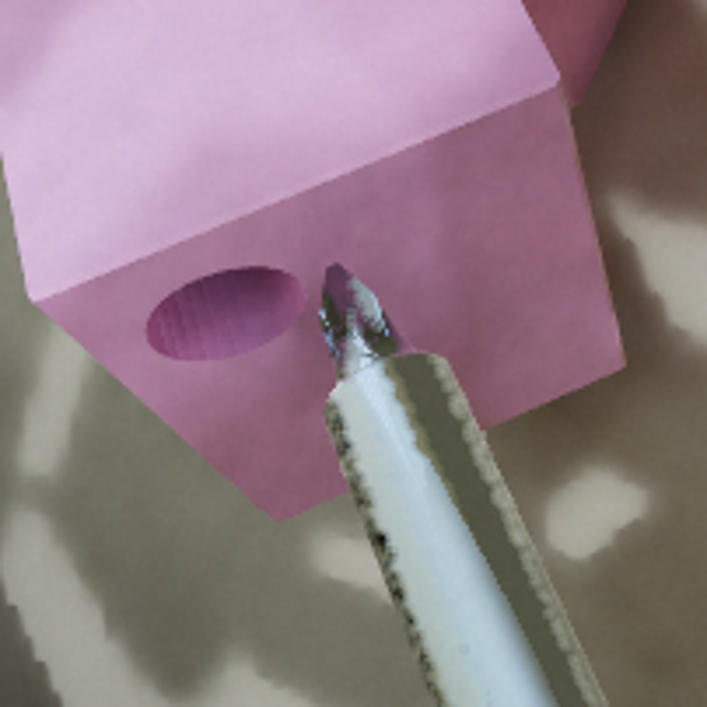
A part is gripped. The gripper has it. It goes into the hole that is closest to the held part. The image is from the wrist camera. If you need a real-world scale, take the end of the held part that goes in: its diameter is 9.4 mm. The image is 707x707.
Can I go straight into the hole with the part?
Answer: Not yet. Tilt the part's rear end 3° left, pivoting on its leading end. Move the part 8.6 mm left and 8.0 mm to the far side. Then push it straight in.
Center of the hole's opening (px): (227, 315)
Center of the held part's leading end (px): (333, 267)
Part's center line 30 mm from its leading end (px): (492, 639)
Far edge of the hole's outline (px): (242, 353)
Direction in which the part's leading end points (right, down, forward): [-0.44, -0.72, 0.53]
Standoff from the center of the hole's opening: 3.9 mm
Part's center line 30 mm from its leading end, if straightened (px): (469, 652)
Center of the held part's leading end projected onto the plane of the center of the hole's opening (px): (319, 226)
